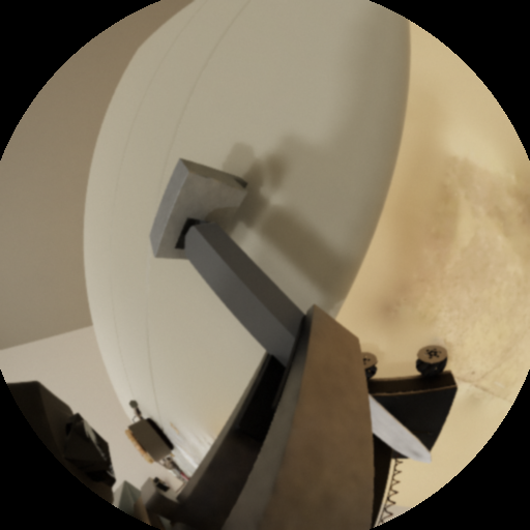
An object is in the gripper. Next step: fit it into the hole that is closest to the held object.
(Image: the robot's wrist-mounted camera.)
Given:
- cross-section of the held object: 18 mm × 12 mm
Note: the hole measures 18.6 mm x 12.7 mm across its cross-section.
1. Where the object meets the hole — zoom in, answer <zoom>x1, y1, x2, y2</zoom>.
<zoom>140, 180, 370, 410</zoom>
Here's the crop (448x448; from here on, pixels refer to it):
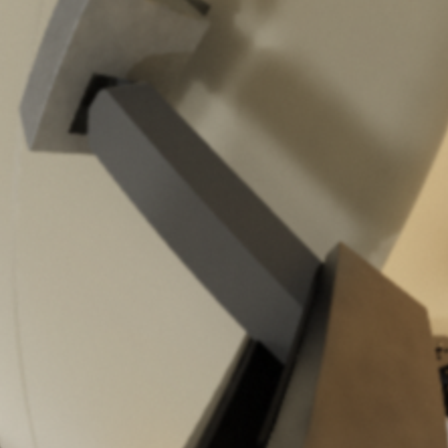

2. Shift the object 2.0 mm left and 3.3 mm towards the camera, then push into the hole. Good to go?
Not yet. That move goes the wrong way. Tilt the object's back end 10 degrees left and 9 degrees towards the camera, pivoting on its leading end. Roll it 11 degrees clockwise, as seen from its back end. Shift the object 2.0 mm left and 3.3 mm away from the camera. Then push it straight in.

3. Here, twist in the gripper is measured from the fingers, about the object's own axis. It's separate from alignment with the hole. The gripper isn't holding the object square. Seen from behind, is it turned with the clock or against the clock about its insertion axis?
It's turned against the clock.

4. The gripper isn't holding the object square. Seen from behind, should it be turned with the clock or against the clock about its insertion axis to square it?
It should be turned with the clock.
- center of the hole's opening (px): (101, 107)
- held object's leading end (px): (109, 105)
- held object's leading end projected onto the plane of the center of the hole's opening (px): (104, 95)
